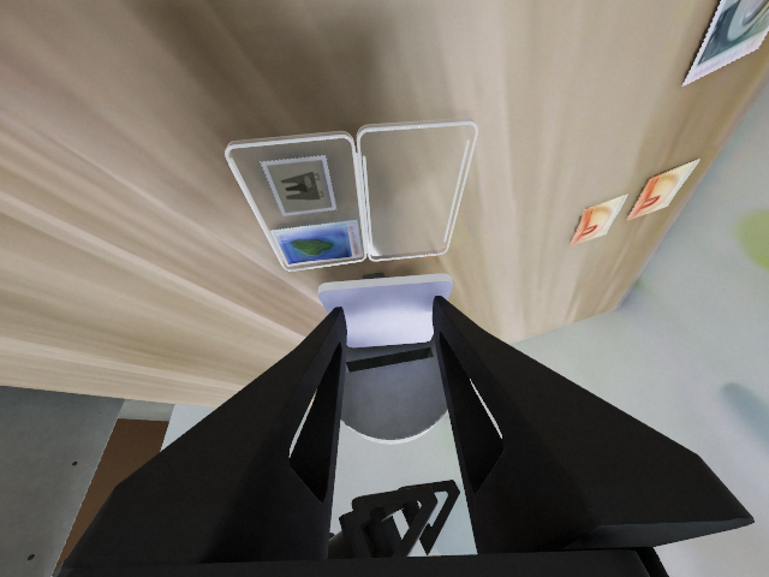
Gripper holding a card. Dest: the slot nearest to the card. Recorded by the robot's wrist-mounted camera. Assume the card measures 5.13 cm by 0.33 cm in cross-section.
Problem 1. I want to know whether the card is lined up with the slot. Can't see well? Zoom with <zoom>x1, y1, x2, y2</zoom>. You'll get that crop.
<zoom>280, 220, 490, 430</zoom>
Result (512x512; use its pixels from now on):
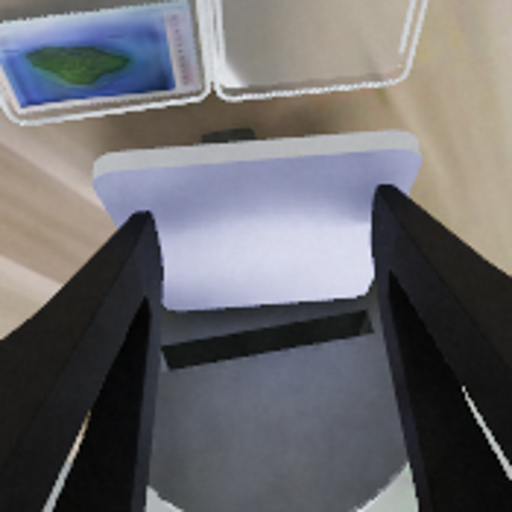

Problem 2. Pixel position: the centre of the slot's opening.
(267, 339)

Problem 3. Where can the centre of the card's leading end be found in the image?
(266, 297)

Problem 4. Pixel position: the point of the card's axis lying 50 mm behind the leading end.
(260, 220)

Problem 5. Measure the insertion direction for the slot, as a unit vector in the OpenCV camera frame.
[0.02, 0.60, 0.80]

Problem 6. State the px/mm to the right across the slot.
3.9

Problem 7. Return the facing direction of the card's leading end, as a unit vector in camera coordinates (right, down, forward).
[0.04, 0.48, 0.87]

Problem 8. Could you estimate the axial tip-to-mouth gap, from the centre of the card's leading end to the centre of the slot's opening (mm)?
4 mm

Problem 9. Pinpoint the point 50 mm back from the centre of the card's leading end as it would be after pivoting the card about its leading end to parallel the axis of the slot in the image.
(265, 188)

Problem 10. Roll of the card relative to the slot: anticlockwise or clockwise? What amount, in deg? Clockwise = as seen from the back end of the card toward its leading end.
Clockwise, 6°

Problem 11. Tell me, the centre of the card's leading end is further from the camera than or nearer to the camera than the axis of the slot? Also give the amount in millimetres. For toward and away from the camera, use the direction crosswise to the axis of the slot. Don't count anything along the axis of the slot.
Further, 10 mm

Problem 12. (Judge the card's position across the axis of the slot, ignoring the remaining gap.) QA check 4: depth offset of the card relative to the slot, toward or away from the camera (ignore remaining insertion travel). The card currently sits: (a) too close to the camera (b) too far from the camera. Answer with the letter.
b

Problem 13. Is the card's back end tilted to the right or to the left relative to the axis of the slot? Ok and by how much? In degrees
Left, 1°

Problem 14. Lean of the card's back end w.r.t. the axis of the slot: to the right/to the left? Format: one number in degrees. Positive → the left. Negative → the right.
+1

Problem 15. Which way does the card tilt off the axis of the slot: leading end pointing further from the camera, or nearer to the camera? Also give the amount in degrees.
Further, 8°

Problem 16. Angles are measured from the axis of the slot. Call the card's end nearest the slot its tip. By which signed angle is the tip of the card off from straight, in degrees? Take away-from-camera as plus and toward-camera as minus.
+8°
